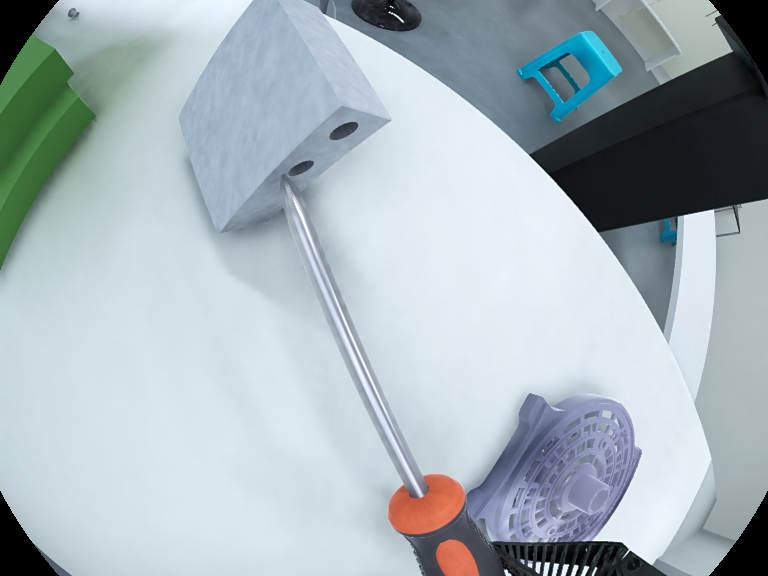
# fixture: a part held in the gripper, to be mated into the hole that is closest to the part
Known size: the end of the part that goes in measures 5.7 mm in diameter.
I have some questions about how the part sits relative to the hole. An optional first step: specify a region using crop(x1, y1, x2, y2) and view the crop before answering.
crop(210, 150, 350, 290)
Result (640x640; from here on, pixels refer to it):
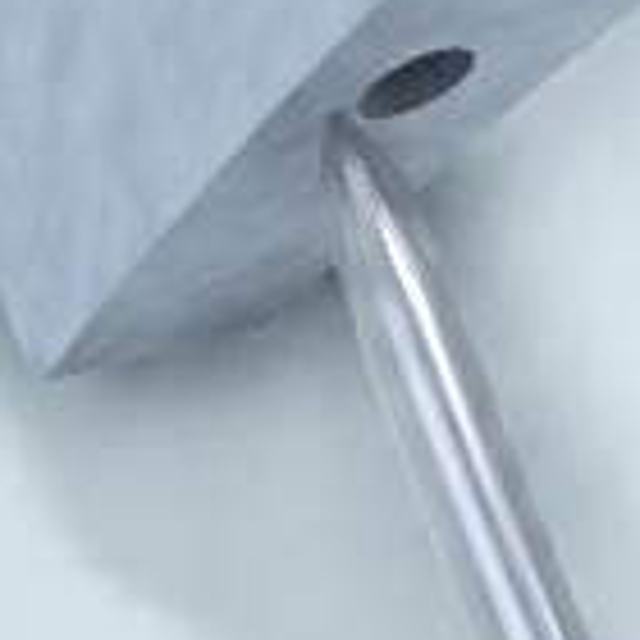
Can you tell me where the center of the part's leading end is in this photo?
x=335, y=116
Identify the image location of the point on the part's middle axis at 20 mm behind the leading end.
x=453, y=440
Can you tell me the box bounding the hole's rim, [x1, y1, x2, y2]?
[356, 47, 476, 119]
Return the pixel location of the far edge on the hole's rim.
x=424, y=105
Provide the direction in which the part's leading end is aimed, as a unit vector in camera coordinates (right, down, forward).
[-0.38, -0.92, -0.01]
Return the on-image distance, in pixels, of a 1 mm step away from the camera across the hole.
6.3
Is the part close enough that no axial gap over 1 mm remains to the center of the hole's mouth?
Yes
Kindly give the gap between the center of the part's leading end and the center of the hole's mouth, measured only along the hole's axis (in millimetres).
0.7 mm
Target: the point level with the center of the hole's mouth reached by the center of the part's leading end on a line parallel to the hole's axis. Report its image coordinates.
x=330, y=106
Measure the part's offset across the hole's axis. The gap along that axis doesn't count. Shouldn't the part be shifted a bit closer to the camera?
No
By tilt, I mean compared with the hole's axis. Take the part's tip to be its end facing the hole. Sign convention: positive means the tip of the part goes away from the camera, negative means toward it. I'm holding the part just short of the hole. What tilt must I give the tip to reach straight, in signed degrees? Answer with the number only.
-5
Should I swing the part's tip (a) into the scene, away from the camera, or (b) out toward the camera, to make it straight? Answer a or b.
b
